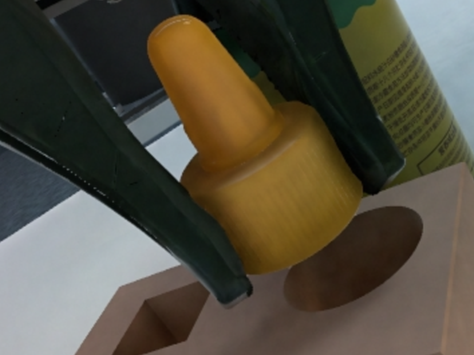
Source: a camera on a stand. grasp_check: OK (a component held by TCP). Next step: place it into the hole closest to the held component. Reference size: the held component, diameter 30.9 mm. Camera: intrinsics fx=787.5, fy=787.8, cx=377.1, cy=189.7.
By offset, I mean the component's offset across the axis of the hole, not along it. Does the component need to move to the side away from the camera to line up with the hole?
No
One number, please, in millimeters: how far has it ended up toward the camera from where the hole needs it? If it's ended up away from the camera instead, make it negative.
-3.8 mm
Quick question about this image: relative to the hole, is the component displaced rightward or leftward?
It's displaced leftward.
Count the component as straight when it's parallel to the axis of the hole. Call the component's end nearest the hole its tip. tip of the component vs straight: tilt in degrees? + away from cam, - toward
+4°
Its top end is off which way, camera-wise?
Toward the camera.
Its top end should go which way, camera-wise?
Away from the camera.
